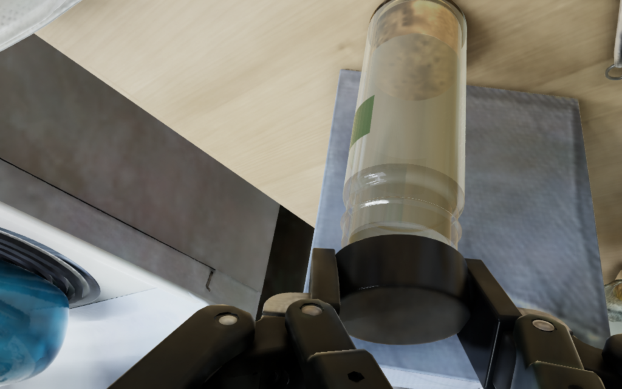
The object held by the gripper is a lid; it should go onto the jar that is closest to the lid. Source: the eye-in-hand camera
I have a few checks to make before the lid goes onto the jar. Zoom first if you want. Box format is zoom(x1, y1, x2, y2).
zoom(260, 170, 470, 380)
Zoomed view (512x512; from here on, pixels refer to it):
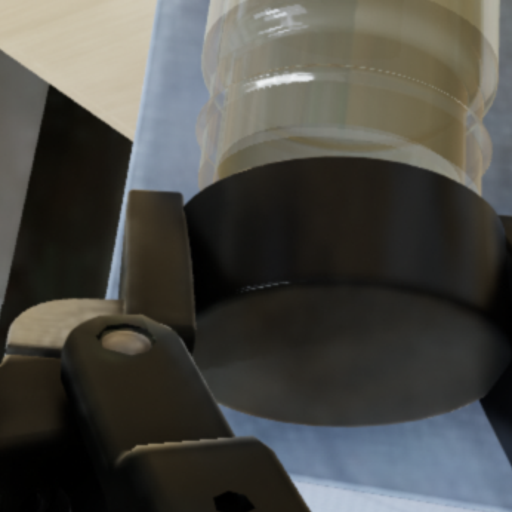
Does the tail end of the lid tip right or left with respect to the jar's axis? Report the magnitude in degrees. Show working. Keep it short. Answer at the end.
Leading end at (334, 245)
10 mm back along its center line: (336, 318)
If it were straight, that would be at (328, 320)
The difference has a component of 7.8 px right
At about 8.37 px/mm, that's 7.8 / 8.37 = 0.9 mm
Its tail end leans asin(0.9 / 10) = 5° that way, so its leading end points left
Answer: 5 degrees right
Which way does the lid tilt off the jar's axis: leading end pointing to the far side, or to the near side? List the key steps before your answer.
If it were straight, the lid would be seen about 66° from end-on
It's seen about 61° from end-on
Its tail end leans 66 - 61 = 5° to the near side, so its leading end points to the far side
Answer: Far side
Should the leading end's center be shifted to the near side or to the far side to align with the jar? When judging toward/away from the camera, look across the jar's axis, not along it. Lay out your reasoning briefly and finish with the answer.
Leading end at (334, 245), jar at (336, 197)
Gap along the axis ≈ 7.6 mm
Pushed straight on, it lands at (338, 190)
Its miss has a component of 7.0 px to the near side
Scale that way ≈ 3.48 px/mm
Offset = 7.0 / 3.48 = 2.0 mm
Answer: Far side
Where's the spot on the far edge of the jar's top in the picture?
(331, 255)
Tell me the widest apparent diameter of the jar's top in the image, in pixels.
284
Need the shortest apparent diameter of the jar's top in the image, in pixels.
126
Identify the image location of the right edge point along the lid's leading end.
(503, 248)
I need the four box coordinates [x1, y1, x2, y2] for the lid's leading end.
[170, 153, 504, 319]
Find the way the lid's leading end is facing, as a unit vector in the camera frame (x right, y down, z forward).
[0.07, -0.79, 0.60]
